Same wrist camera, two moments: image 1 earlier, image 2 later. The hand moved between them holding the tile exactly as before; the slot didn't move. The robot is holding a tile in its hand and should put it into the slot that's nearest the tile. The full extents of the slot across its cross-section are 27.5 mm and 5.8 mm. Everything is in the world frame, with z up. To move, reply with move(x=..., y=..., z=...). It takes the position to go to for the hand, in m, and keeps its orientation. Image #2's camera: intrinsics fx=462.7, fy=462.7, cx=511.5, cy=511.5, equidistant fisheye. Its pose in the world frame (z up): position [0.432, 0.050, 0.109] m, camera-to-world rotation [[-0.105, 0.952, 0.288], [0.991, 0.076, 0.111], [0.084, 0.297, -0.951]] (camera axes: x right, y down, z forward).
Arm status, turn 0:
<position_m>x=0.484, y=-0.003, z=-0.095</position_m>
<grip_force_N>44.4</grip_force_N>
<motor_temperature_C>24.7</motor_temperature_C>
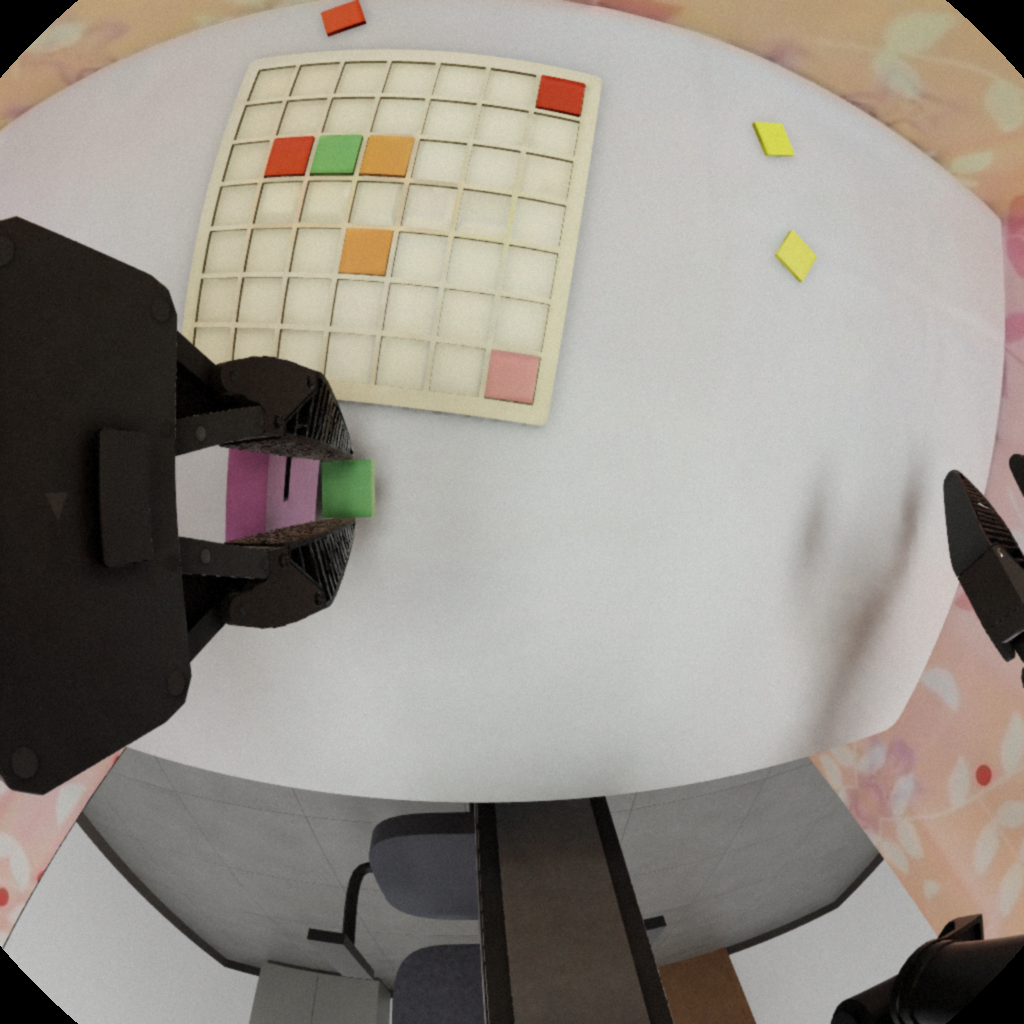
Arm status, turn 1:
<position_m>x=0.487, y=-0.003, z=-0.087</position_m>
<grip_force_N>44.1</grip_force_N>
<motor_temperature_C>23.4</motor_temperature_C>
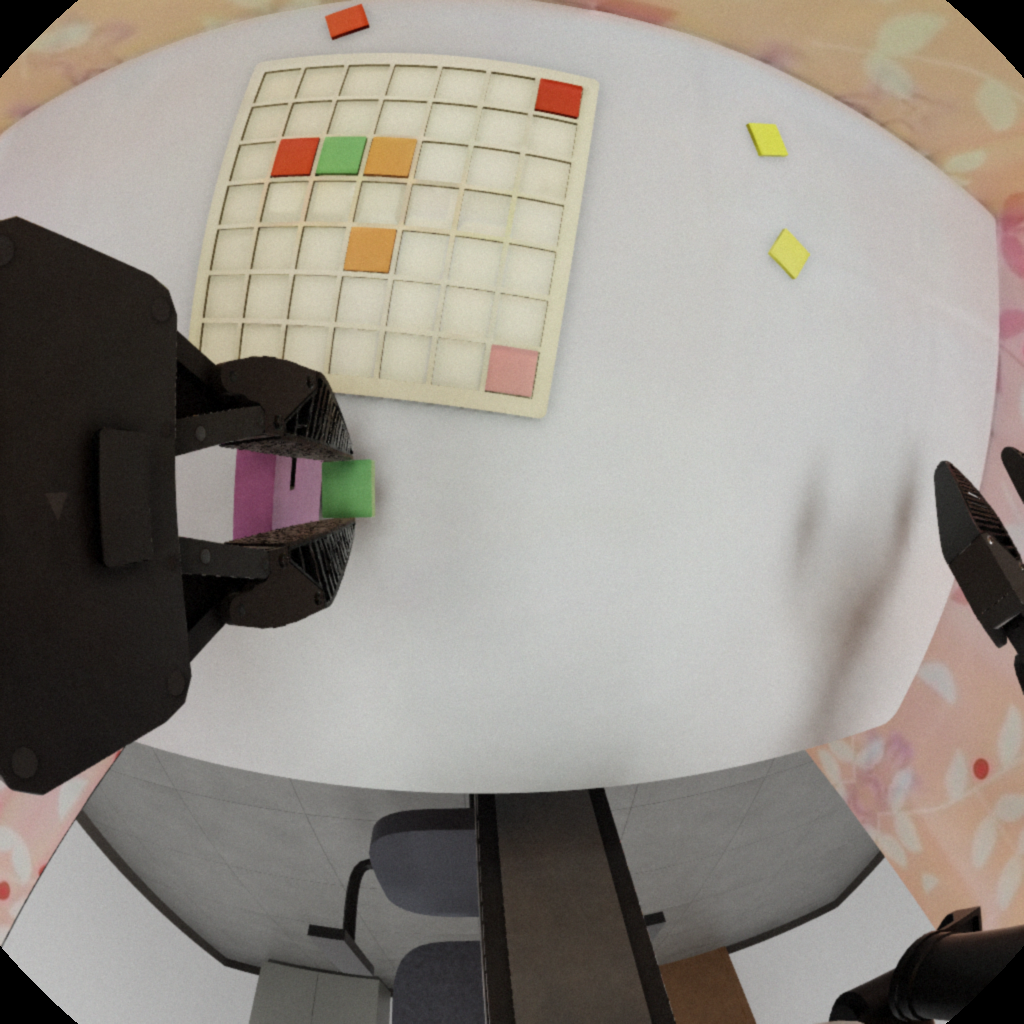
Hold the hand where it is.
move(x=0.487, y=-0.003, z=-0.087)

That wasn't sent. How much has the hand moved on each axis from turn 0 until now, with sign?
x=0.003, y=0.000, z=0.008
